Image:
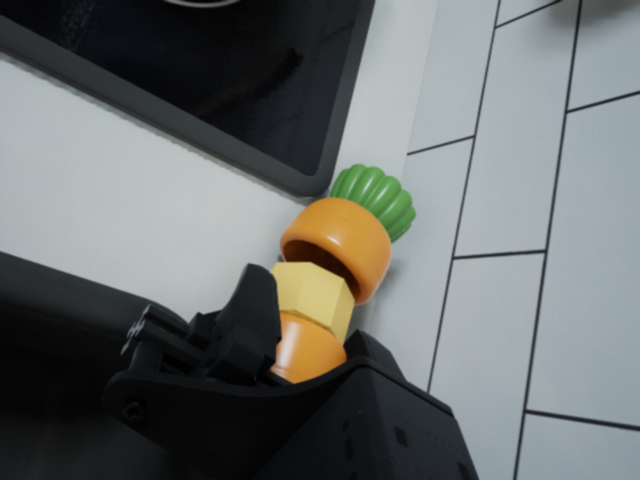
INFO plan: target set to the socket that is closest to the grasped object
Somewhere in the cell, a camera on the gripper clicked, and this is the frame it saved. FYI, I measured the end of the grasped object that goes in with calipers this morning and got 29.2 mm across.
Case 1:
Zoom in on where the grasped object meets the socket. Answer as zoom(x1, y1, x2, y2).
zoom(180, 200, 430, 450)
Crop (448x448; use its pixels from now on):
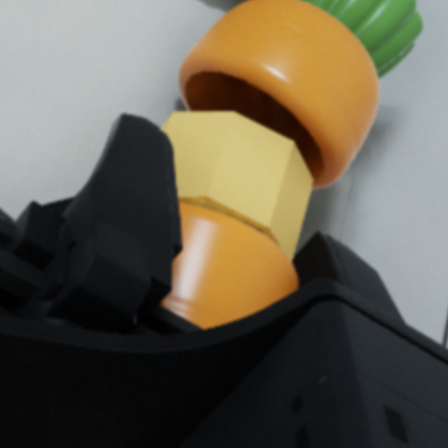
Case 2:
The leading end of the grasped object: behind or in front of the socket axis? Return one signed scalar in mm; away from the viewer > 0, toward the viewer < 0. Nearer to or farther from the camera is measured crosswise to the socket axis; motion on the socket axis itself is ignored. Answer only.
+4.2
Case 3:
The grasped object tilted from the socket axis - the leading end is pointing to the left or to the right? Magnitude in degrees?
16° left
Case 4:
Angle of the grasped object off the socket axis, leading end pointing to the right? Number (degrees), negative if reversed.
-16
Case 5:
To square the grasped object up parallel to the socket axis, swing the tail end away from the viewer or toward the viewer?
away
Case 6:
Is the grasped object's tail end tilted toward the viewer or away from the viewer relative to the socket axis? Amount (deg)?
9° toward
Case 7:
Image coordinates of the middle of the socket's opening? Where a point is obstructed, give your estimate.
(252, 129)
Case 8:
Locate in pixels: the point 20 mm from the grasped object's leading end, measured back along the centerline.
(200, 252)
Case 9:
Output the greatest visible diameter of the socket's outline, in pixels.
166
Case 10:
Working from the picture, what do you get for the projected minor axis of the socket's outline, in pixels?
71
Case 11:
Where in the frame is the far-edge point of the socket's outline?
(232, 156)
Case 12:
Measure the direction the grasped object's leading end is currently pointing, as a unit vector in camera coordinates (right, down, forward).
[0.26, -0.77, 0.59]
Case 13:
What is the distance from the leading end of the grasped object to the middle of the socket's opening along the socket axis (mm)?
5.6
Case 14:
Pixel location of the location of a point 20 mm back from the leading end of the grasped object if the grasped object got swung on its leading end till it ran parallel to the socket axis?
(169, 242)
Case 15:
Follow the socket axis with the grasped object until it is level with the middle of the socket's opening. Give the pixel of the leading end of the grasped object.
(247, 137)
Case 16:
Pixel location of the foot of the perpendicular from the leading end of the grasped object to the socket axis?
(236, 151)
